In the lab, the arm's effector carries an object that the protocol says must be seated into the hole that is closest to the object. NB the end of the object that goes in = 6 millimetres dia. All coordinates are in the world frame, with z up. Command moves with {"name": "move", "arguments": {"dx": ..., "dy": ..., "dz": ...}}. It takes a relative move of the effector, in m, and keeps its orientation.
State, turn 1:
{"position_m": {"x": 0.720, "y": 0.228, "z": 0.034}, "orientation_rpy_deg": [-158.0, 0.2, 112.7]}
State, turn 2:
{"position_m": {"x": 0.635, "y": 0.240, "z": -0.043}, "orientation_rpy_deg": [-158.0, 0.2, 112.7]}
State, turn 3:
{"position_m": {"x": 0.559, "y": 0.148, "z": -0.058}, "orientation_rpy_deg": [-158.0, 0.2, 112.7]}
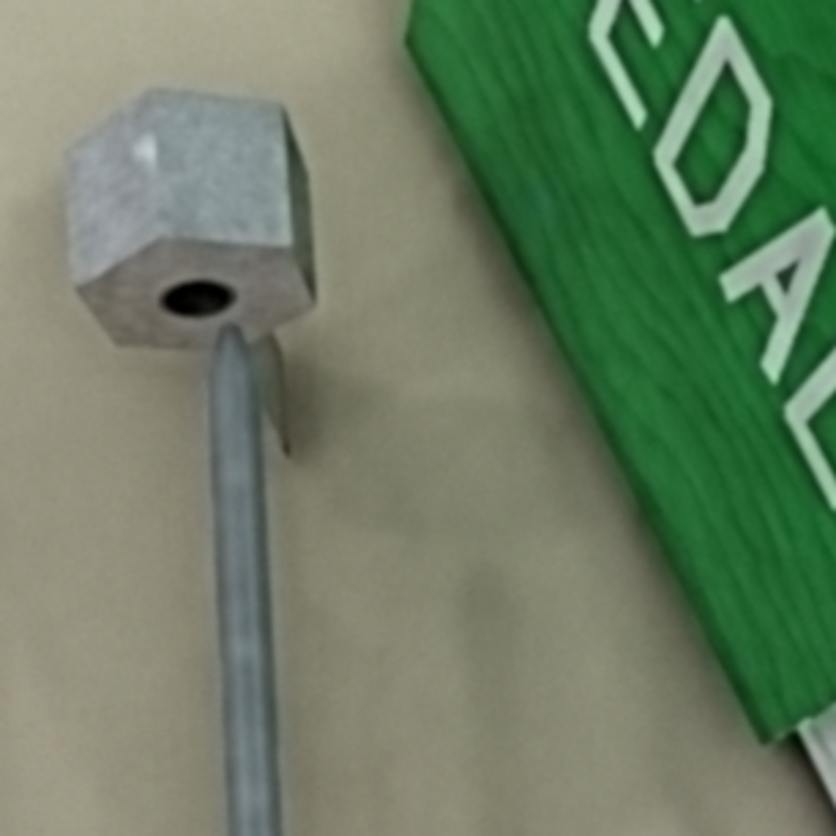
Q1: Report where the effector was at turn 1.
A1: {"x": 0.720, "y": 0.228, "z": 0.034}
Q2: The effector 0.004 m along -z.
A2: {"name": "move", "arguments": {"dx": 0.000, "dy": 0.000, "dz": -0.004}}
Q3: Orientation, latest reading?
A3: [-158.0, 0.2, 112.7]
